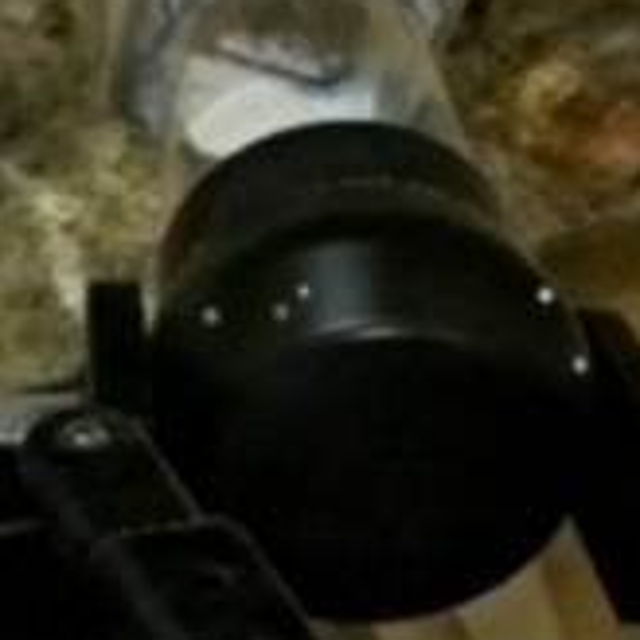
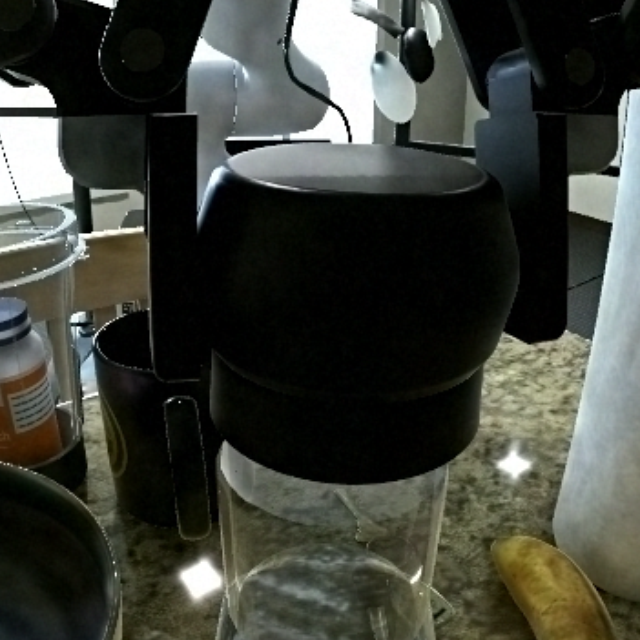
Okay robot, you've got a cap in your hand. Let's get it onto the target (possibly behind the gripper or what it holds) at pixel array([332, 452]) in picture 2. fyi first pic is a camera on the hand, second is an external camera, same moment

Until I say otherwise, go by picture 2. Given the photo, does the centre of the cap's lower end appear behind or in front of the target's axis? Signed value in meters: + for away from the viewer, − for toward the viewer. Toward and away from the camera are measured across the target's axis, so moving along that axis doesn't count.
-0.002
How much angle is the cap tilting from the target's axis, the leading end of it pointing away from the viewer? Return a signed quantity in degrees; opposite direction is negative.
+1
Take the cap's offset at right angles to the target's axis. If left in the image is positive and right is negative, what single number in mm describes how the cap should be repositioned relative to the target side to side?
+2 mm
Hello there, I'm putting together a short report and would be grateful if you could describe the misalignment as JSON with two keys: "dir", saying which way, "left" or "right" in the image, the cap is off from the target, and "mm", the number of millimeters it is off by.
{"dir": "right", "mm": 2}
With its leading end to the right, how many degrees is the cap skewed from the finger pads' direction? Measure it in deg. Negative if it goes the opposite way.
0
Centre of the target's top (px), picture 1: (318, 210)
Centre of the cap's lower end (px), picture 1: (333, 276)
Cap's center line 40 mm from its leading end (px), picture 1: (374, 483)
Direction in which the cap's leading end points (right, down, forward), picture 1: [0.02, -0.58, 0.82]
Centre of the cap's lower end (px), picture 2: (345, 402)
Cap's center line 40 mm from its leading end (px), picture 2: (357, 177)
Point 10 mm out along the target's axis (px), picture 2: (333, 407)
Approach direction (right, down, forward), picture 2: [-0.02, 0.92, 0.39]
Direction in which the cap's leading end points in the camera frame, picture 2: [-0.04, 0.91, 0.40]
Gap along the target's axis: 0.013 m
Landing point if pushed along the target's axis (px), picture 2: (342, 459)
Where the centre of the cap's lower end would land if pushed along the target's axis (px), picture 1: (324, 227)
